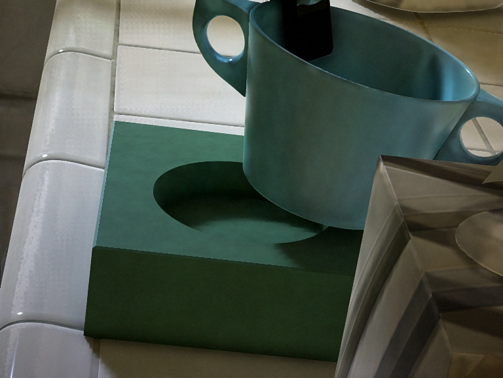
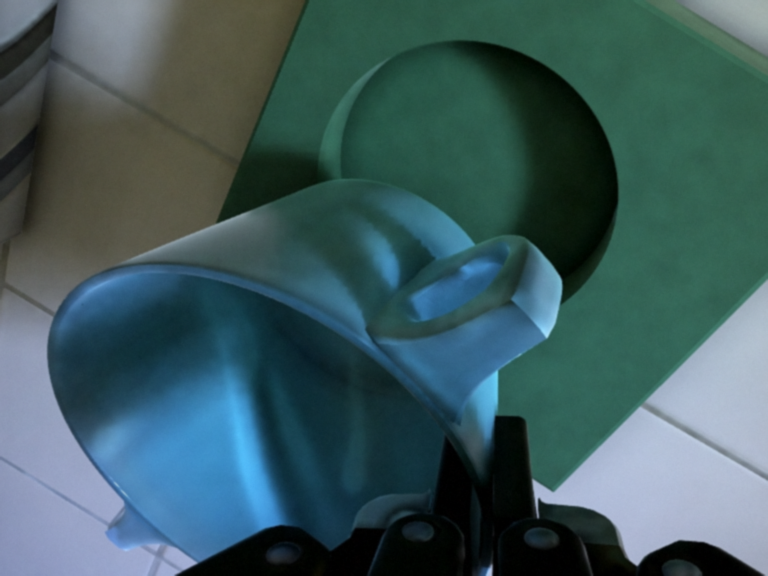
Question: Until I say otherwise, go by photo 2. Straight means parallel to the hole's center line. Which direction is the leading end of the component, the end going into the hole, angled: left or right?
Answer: right

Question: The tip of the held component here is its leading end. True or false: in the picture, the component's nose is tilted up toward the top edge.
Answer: True

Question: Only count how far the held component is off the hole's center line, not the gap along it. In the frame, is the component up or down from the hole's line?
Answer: It's down from the line in the frame.

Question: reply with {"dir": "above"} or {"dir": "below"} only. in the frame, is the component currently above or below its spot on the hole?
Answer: {"dir": "below"}

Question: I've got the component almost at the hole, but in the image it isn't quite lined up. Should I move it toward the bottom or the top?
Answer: top

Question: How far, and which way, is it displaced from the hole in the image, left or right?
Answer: 18.3 mm left

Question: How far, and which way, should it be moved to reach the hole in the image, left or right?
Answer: 18.3 mm right

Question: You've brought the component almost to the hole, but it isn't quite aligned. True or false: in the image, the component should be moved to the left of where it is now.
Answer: False
